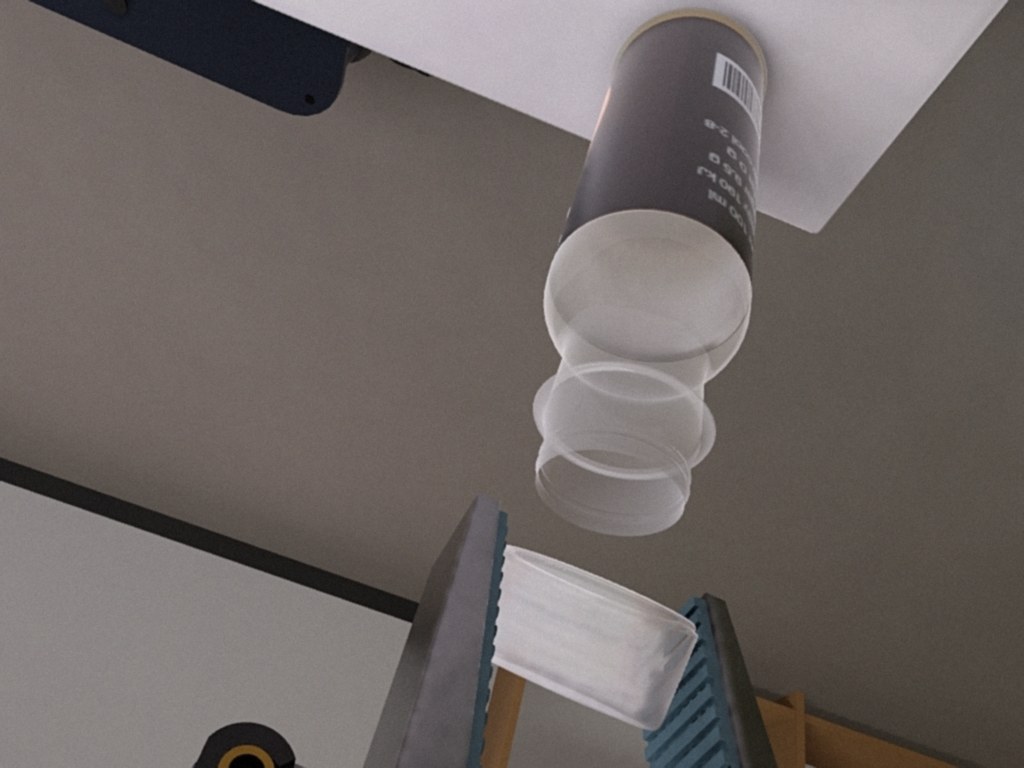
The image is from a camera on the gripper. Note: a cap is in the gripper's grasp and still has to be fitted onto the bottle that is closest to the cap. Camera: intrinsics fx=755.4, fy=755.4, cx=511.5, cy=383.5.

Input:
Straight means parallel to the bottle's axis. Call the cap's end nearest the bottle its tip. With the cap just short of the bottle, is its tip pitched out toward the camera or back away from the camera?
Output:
Out toward the camera

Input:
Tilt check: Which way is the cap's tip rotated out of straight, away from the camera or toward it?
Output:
The tip is rotated 21.1° toward the camera.

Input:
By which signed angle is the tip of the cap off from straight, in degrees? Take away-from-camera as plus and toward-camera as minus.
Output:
-21.1°

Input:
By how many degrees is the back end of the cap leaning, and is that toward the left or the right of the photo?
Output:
10.3°, toward the left.

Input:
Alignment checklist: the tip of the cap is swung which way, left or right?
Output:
right
